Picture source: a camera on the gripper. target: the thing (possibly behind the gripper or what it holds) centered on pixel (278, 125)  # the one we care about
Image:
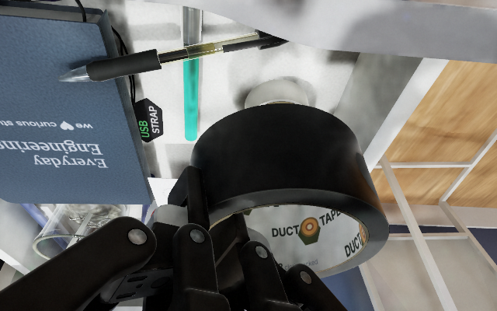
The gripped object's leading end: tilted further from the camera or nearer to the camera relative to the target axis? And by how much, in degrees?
further, 2 degrees
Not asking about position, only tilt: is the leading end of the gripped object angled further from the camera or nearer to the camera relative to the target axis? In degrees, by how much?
further, 2 degrees
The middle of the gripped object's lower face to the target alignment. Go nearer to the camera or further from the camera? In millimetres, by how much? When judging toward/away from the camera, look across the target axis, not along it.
further, 14.4 mm
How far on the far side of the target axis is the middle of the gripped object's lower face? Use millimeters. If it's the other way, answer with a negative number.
-14.4
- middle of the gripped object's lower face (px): x=274, y=168
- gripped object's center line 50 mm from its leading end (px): x=281, y=250
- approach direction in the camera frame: [-0.02, -0.77, 0.63]
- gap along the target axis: 48.2 mm
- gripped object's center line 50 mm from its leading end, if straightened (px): x=281, y=252
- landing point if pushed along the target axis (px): x=269, y=111
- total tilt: 2 degrees
